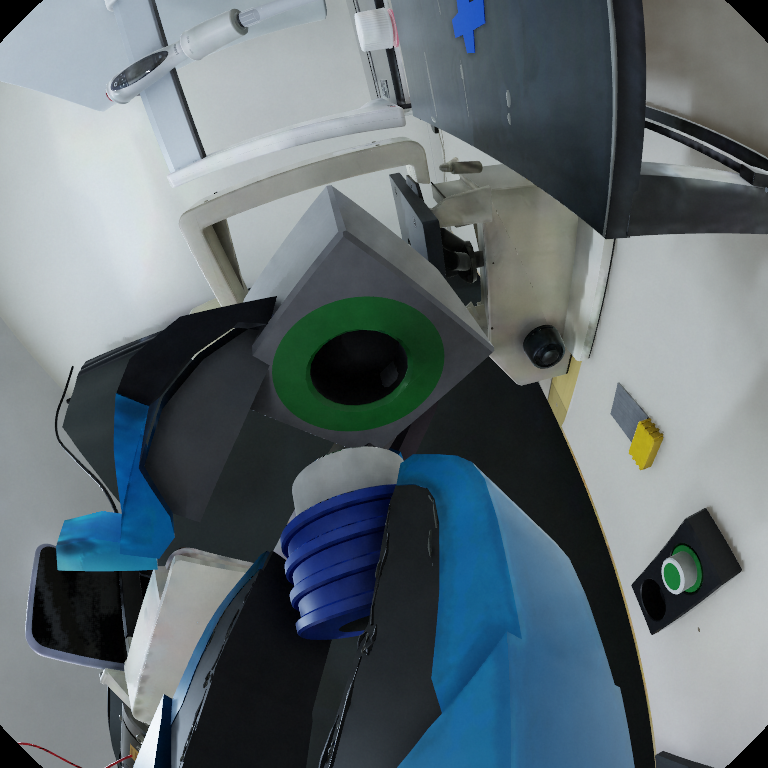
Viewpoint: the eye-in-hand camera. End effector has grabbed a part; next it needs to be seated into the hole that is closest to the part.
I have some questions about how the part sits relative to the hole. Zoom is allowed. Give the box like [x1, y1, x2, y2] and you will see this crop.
[120, 270, 480, 630]
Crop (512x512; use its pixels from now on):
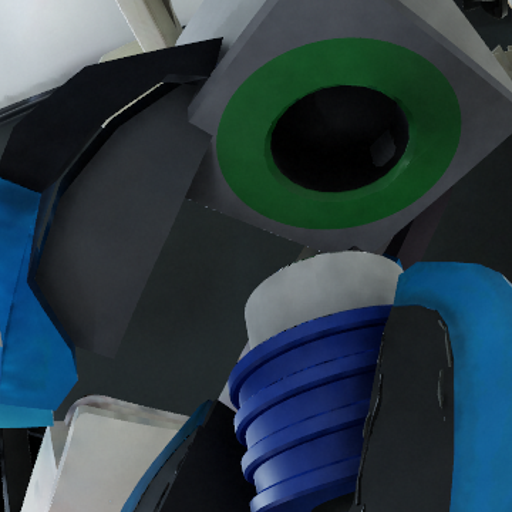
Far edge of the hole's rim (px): (348, 198)
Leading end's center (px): (326, 300)
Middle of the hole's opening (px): (341, 148)

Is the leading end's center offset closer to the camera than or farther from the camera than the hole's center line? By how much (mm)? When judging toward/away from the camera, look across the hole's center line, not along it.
Farther, 6.2 mm

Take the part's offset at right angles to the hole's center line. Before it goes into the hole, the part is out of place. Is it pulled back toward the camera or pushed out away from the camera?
Pushed out

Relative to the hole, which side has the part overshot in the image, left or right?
Left
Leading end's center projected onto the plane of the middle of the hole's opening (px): (306, 174)
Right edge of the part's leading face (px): (404, 278)

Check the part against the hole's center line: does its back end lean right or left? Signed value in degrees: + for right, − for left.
5
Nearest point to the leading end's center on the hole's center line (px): (370, 273)
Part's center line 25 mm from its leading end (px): (361, 418)
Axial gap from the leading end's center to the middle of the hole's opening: 35.8 mm
